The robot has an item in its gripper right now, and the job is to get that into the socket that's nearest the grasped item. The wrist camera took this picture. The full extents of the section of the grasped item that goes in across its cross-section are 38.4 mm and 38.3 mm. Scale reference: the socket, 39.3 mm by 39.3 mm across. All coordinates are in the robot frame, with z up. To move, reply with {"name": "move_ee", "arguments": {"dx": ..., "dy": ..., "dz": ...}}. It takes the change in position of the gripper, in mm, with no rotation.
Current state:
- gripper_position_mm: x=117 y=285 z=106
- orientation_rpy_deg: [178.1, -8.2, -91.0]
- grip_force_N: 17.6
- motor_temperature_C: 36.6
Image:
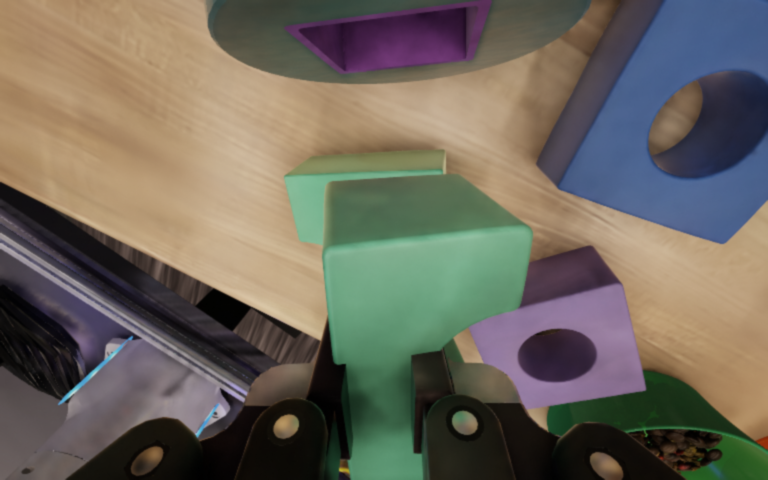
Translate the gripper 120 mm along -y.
{"name": "move_ee", "arguments": {"dx": 0, "dy": -120, "dz": 0}}
